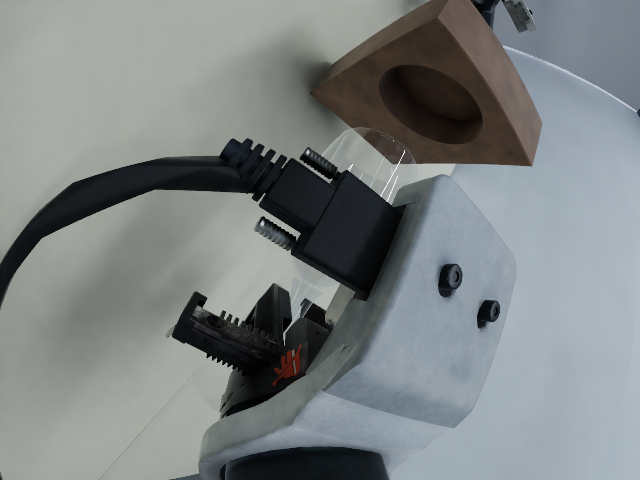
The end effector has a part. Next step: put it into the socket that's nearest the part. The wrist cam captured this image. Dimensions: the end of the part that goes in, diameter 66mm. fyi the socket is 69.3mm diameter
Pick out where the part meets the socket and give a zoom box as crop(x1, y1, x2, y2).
crop(220, 20, 610, 410)
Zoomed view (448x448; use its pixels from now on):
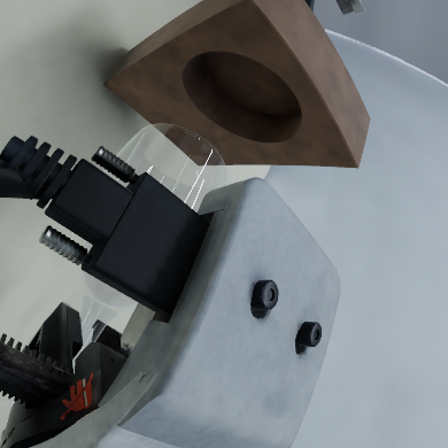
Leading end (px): (181,158)
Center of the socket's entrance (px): (240,101)
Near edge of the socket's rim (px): (263,64)
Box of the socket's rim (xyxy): [182, 51, 301, 142]
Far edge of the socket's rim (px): (223,128)
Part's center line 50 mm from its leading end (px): (142,228)
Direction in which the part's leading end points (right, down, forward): [0.48, -0.85, 0.21]
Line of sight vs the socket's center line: 53 degrees
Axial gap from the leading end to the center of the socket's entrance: 3.43 cm
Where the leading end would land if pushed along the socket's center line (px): (205,116)
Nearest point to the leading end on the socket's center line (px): (214,149)

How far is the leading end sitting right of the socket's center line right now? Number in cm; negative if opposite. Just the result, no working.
-1.35

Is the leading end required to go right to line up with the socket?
Yes

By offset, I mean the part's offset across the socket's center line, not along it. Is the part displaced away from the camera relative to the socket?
Yes

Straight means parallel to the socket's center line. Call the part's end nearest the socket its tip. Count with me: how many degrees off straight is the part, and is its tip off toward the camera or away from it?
10 degrees, away from the camera.

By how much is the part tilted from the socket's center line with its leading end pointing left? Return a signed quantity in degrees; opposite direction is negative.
2

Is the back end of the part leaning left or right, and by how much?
Right, 2°
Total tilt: 10 degrees
